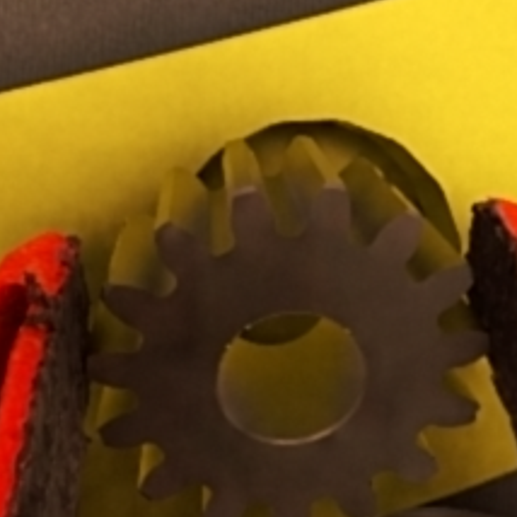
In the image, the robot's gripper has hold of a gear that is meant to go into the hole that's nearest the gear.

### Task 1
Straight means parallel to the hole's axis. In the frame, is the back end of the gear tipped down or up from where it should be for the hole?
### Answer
down

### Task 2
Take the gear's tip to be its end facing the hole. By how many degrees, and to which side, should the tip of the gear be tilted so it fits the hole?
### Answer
2.5° to the left

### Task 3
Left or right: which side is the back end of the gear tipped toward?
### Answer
Left

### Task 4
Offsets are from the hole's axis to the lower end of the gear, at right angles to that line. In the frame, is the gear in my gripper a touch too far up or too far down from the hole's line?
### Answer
down

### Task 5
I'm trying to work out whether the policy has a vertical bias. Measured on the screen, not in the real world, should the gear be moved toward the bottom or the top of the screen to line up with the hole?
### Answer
Top

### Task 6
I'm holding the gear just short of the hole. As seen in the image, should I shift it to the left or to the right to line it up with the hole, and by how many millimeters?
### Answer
To the right, 6.5 mm
